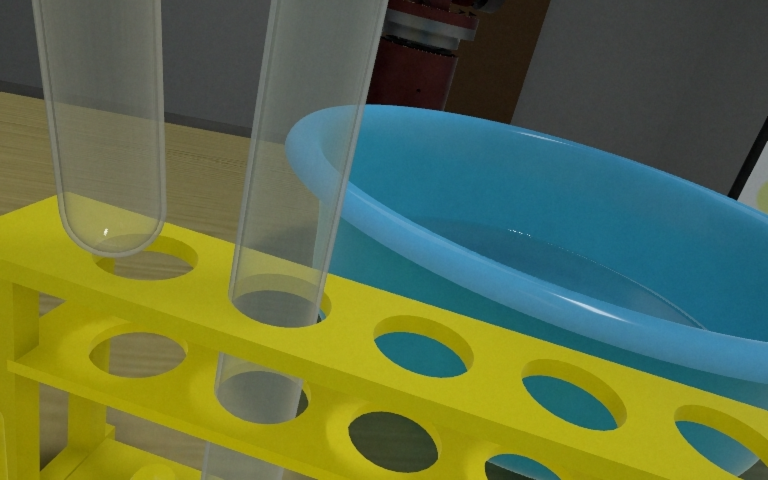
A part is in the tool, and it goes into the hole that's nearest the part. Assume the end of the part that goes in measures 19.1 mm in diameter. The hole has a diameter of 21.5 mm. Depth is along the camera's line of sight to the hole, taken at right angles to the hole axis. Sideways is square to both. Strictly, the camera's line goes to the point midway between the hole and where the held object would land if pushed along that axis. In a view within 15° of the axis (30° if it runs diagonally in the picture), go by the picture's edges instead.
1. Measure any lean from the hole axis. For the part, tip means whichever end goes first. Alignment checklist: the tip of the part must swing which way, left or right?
left
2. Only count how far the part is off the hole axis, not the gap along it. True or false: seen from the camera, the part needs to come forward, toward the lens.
False
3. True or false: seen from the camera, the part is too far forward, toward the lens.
True
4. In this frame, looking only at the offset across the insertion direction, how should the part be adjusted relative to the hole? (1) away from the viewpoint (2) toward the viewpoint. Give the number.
1
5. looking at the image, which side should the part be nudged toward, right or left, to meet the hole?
right
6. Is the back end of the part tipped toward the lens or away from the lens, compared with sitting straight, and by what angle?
Toward the lens, 3°
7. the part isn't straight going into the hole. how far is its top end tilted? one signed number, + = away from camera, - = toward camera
-3°
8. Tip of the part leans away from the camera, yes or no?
Yes
